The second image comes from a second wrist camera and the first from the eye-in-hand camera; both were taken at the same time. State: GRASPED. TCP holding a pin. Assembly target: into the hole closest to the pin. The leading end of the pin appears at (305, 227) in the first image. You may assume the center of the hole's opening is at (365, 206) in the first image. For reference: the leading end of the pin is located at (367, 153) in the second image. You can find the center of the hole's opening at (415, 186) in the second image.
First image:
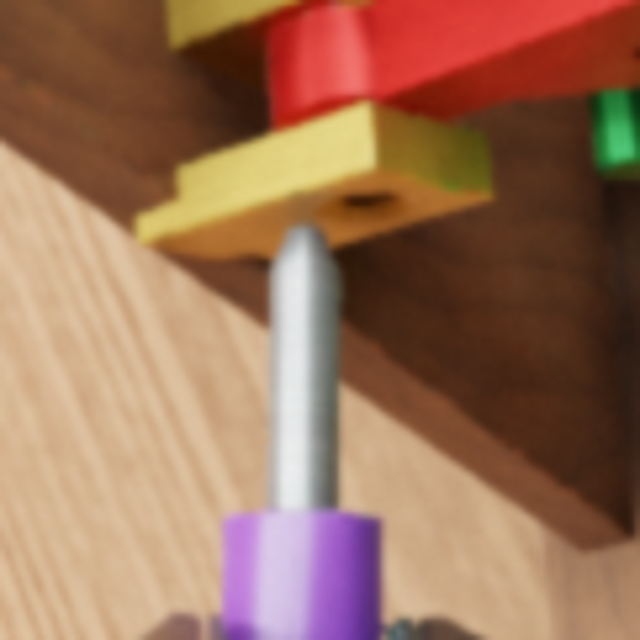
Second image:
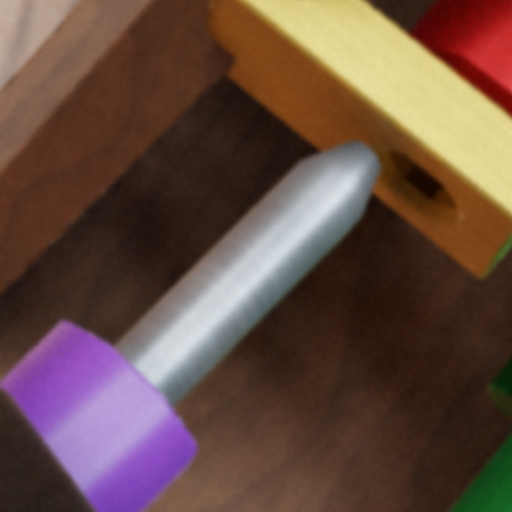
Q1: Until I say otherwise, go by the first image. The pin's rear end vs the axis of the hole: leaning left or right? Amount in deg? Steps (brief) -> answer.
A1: Leading end at (305, 227)
30 mm back along its center line: (301, 580)
If it were straight, that would be at (333, 579)
The difference has a component of 32.1 px left
At about 12.17 px/mm, that's 32.1 / 12.17 = 2.6 mm
Its rear end leans asin(2.6 / 30) = 5° that way, so its leading end points right
=> 5° left

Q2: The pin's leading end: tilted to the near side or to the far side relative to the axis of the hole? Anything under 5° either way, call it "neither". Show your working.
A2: If it were straight, the pin would be seen about 75° from end-on
It's seen about 76° from end-on
Its rear end leans 76 - 75 = 1° to the far side, so its leading end points to the near side
=> neither

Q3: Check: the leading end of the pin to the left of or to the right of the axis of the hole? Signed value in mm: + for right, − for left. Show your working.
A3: Leading end at (305, 227), hole at (365, 206)
Gap along the axis ≈ 1.4 mm
Pushed straight in, it lands at (304, 211)
Its miss has a component of 60.7 px left
Scale that way ≈ 11.7 px/mm
Offset = 60.7 / 11.7 = 5.2 mm
=> -5.2
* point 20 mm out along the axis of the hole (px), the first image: (385, 436)
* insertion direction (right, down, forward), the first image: [-0.08, -0.96, 0.25]
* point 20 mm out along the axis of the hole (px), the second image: (244, 390)
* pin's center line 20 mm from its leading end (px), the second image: (177, 342)
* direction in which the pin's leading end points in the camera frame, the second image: [0.69, -0.69, 0.22]
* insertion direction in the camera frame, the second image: [0.64, -0.75, 0.18]
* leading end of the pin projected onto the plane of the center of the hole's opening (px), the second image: (379, 138)
